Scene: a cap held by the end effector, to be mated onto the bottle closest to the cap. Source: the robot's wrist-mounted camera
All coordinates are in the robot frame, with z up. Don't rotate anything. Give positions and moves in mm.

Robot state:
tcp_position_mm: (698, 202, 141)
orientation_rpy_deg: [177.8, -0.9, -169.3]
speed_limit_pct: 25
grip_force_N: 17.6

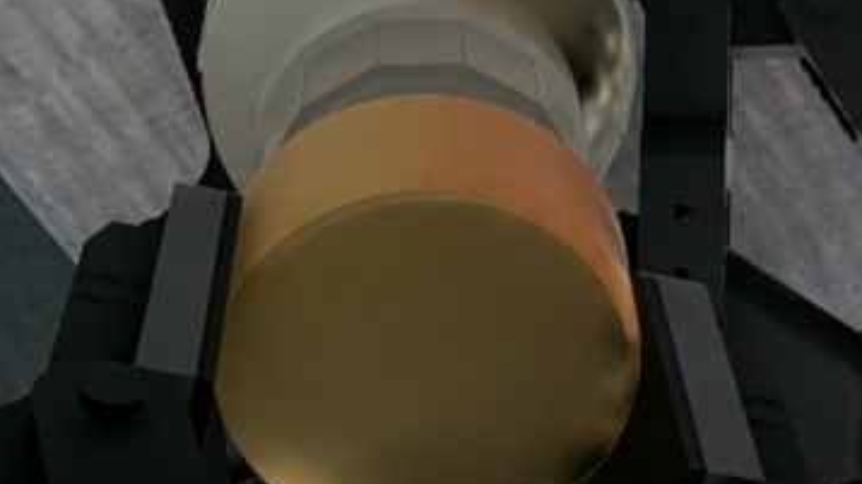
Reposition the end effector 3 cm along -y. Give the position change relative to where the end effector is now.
(0, -30, 0)
